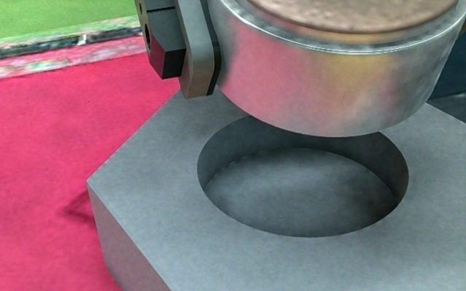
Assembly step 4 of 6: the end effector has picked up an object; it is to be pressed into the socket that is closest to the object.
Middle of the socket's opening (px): (299, 164)
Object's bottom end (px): (318, 54)
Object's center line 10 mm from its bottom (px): (325, 22)
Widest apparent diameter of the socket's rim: 211 px
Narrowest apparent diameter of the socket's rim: 128 px
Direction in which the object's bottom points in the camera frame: [0.00, 0.62, 0.78]
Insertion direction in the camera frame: [0.07, 0.78, 0.62]
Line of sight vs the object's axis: 51.2 deg
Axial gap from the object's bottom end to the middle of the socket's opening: 39.1 mm
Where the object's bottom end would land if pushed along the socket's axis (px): (308, 173)
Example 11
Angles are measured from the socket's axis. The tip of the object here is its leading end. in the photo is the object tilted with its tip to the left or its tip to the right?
left
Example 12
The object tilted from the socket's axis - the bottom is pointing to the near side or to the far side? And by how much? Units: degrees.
Far side, 12.0 deg
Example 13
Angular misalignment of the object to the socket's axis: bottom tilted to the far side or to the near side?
Far side
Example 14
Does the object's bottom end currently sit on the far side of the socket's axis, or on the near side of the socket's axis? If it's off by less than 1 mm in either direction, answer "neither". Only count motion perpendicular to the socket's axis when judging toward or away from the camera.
Near side
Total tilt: 13.5 deg
